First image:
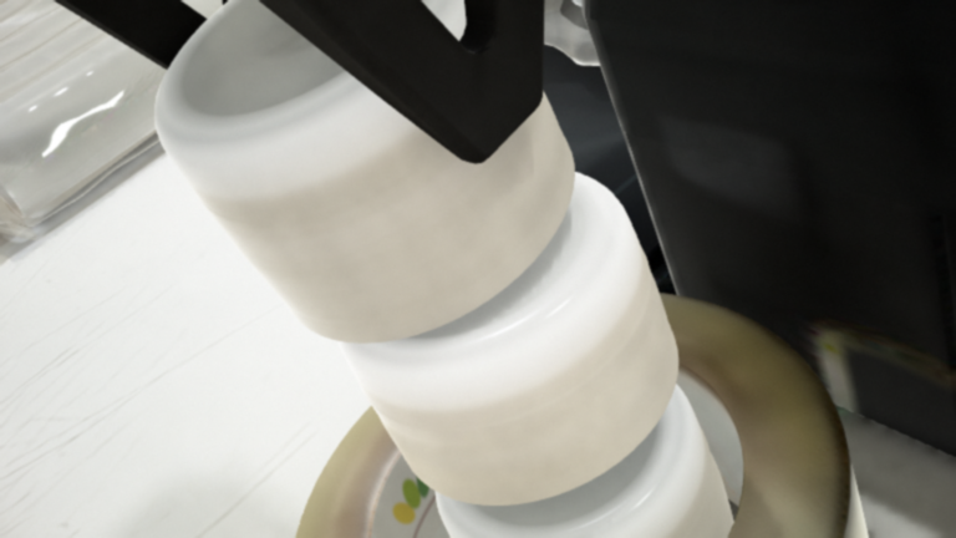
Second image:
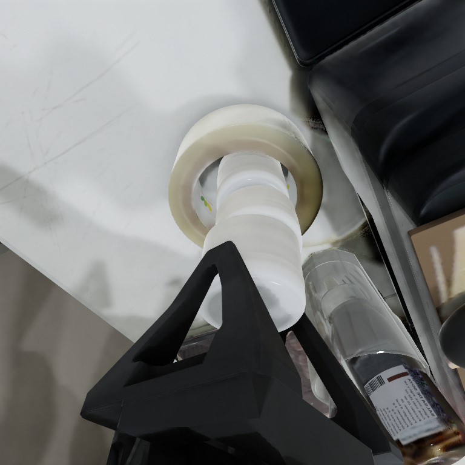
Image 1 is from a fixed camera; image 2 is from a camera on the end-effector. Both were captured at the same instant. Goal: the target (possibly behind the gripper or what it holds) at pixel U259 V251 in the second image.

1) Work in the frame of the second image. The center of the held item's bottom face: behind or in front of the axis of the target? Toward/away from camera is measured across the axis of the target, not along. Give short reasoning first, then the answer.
The second image: leading end at [251, 250], target at [259, 251]
The first image: leading end at [422, 215], target at [470, 252]
Let g be the gap along the axis, d the offset away from the second image's camera, and s the offset to the right in the second image
s ≈ -4.4 mm
In the second image it looks -1.2 mm out along the axis: 0.65 g + 0.76 d + 0.01 s = -1.2
In the first image it looks 8.9 mm out along the axis: 0.84 g - 0.54 d + 0.01 s = 8.9
Solving: g = 6.2 mm, d = -6.9 mm
So: in front

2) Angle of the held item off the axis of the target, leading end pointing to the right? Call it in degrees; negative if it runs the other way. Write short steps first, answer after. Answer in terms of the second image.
Leading end at [251, 250]
10 mm back along its center line: [251, 263]
If it were straight, that would be at [252, 262]
The difference has a component of 1.4 px to the left
At about 1.86 px/mm, that's 1.4 / 1.86 = 0.8 mm
Its rear end leans asin(0.8 / 10) = 5° that way, so its leading end points to the right
So: 5

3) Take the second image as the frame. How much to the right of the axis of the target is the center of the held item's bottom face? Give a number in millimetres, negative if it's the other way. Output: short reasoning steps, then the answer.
Leading end at [251, 250], target at [259, 251]
Gap along the axis ≈ 6.2 mm
Pushed straight on, it lands at [250, 243]
Its miss has a component of 7.5 px to the left
Scale that way ≈ 1.71 px/mm
Offset = 7.5 / 1.71 = 4.4 mm
So: -4.4

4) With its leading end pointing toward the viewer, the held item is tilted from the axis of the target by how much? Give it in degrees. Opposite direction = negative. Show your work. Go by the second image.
If it were straight, the held item would be seen about 40° from end-on
It's seen about 47° from end-on
Its rear end leans 47 - 40 = 7° away from the viewer, so its leading end points toward the viewer
So: 7
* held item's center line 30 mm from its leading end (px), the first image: [335, 74]
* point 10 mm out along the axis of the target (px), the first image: [447, 204]
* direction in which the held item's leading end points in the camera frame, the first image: [0.39, 0.66, 0.64]
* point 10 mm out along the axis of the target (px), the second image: [260, 263]
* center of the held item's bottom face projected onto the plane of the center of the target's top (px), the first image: [437, 244]
